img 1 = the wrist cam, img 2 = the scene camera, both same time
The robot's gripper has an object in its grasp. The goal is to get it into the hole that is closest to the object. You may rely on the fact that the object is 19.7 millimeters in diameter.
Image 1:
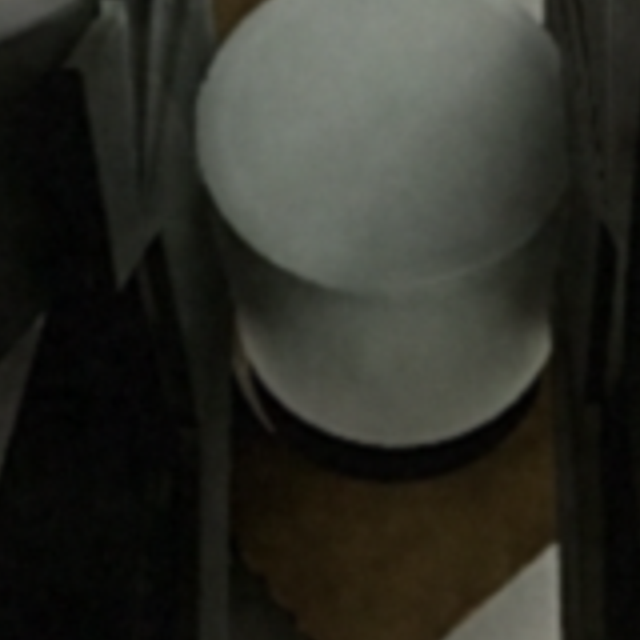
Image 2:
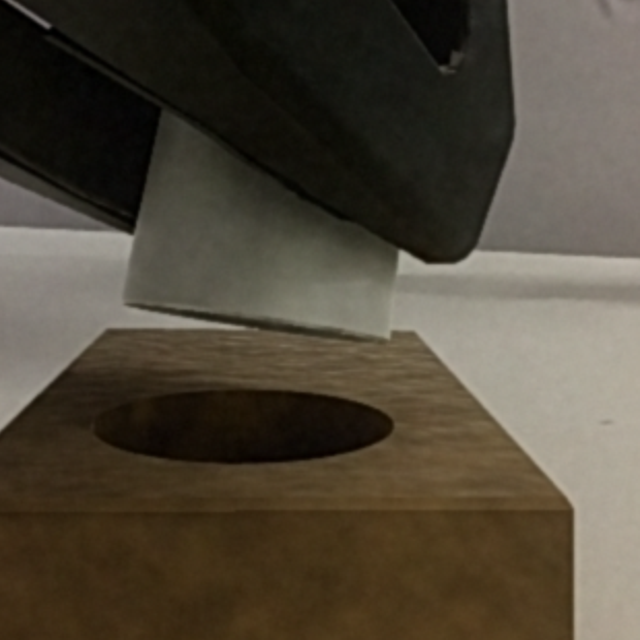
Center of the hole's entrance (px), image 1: (392, 312)
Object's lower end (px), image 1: (398, 289)
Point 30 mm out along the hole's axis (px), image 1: (380, 202)
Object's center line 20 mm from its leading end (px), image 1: (388, 126)
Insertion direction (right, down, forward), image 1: [0.00, 0.27, 0.96]
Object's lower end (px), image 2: (255, 324)
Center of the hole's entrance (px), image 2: (244, 421)
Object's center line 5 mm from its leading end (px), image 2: (266, 256)
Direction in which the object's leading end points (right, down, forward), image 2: [-0.14, 0.95, -0.28]
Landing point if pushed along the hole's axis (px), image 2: (252, 421)
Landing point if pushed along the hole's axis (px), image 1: (399, 309)

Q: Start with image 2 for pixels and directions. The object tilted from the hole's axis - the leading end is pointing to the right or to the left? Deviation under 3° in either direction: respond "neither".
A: Left

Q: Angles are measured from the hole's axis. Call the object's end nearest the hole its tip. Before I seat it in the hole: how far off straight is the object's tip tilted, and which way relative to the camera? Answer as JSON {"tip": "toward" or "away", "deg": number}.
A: {"tip": "toward", "deg": 10}

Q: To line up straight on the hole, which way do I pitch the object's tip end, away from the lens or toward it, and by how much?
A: Away from the lens, 10°
